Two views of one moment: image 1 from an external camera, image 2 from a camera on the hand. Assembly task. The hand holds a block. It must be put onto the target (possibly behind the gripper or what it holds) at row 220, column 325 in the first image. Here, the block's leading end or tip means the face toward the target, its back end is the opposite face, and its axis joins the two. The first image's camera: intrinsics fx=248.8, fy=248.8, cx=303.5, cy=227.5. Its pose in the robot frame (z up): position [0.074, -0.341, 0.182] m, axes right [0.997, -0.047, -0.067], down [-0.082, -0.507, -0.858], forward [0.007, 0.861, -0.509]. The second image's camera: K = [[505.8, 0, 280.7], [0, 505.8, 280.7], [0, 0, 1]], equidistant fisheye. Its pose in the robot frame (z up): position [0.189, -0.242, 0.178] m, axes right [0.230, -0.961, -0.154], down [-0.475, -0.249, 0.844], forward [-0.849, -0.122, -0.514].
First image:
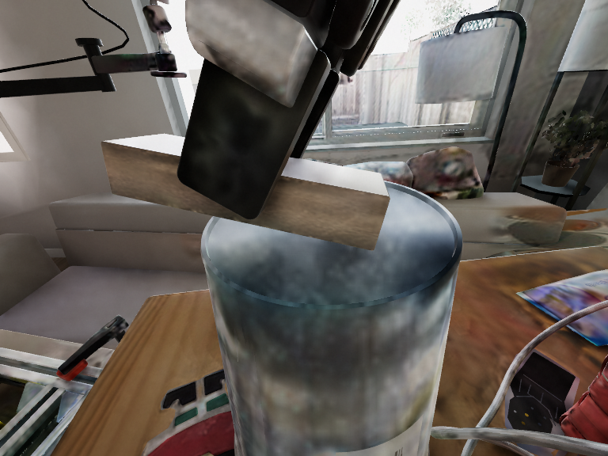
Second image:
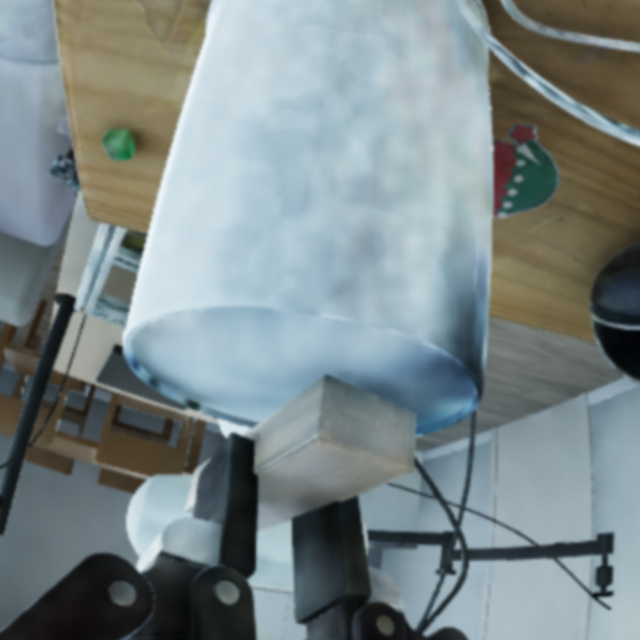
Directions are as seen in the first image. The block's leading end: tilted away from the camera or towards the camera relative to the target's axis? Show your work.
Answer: Leading end at (251, 206)
10 mm back along its center line: (252, 174)
If it were straight, that would be at (245, 175)
The difference has a component of 0.5 px away from the camera
At about 1.13 px/mm, that's 0.5 / 1.13 = 0.4 mm
Its back end leans asin(0.4 / 10) = 2° that way, so its leading end points towards the camera
=> towards
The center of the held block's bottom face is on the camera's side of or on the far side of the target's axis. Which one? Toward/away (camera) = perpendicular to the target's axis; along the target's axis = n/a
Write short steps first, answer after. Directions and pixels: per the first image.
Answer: The first image: leading end at (251, 206), target at (325, 220)
The second image: leading end at (285, 447), target at (300, 386)
Let g be the gap along the axis, d the offset away from the first image's camera, and s the offset to the right in the first image
s ≈ -23.7 mm
In the first image it looks 5.2 mm out along the axis: 0.87 g + 0.48 d + 0.08 s = 5.2
In the second image it looks -1.2 mm across the axis (right is positive): -0.99 d + 0.17 s = -1.2
Solving: g = 9.7 mm, d = -2.9 mm
=> camera's side
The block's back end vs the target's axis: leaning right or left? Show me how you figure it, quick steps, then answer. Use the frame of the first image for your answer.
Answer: Leading end at (251, 206)
10 mm back along its center line: (252, 174)
If it were straight, that would be at (245, 175)
The difference has a component of 7.2 px right
At about 3.43 px/mm, that's 7.2 / 3.43 = 2.1 mm
Its back end leans asin(2.1 / 10) = 12° that way, so its leading end points left
=> right
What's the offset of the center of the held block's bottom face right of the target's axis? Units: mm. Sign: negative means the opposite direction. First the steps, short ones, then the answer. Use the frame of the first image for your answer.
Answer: Leading end at (251, 206), target at (325, 220)
Gap along the axis ≈ 9.5 mm
Pushed straight on, it lands at (256, 231)
Its miss has a component of 69.8 px left
Scale that way ≈ 2.94 px/mm
Offset = 69.8 / 2.94 = 23.7 mm
=> -23.7
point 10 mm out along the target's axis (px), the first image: (324, 193)
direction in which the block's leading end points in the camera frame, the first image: [-0.14, 0.88, 0.45]
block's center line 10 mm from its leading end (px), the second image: (280, 482)
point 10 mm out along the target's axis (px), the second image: (293, 428)
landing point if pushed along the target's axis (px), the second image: (291, 414)
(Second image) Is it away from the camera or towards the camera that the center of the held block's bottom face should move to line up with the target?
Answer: towards
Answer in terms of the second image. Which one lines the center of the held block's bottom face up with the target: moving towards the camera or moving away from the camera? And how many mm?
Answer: towards, 23.8 mm
